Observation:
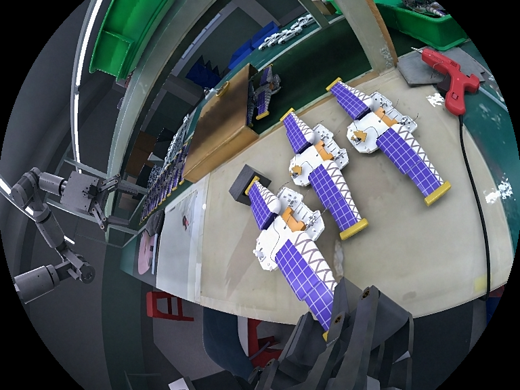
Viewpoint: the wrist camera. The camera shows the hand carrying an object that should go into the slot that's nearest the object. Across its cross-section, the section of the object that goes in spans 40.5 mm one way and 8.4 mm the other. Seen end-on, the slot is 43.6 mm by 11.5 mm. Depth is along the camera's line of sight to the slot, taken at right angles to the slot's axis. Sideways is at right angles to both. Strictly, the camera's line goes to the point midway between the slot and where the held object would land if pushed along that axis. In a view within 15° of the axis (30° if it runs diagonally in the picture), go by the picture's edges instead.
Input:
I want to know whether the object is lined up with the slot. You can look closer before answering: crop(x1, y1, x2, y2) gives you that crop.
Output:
crop(220, 140, 320, 240)
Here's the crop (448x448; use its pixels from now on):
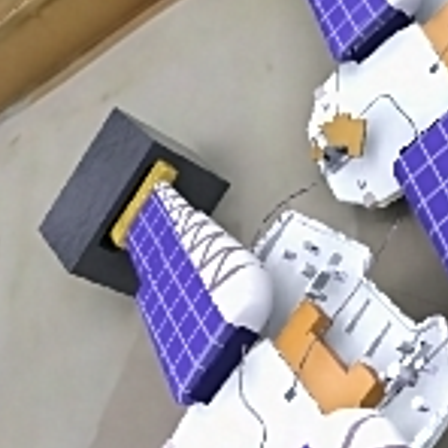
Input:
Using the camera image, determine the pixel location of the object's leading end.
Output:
[140, 200]
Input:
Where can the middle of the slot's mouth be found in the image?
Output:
[132, 209]
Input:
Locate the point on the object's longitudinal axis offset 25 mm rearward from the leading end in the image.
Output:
[155, 223]
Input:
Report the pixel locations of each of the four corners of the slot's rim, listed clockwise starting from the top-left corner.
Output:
[149, 163], [168, 173], [115, 254], [96, 245]
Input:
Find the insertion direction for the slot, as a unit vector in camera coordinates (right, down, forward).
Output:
[-0.47, -0.49, 0.73]
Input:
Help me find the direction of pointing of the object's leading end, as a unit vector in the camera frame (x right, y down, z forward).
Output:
[-0.29, -0.43, 0.86]
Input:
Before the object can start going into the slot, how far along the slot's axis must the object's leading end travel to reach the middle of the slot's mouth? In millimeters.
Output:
1.8 mm
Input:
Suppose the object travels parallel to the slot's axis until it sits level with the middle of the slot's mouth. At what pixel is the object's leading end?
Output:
[138, 198]
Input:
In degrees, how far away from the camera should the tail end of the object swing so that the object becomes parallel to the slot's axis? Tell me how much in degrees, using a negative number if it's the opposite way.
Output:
12
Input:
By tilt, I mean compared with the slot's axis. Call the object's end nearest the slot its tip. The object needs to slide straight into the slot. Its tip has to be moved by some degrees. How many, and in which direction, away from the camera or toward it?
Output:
12 degrees, toward the camera.
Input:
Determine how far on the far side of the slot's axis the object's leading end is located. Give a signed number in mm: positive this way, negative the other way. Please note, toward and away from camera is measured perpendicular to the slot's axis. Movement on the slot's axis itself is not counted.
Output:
-2.1
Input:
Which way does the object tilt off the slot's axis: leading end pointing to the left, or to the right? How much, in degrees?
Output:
Right, 5°
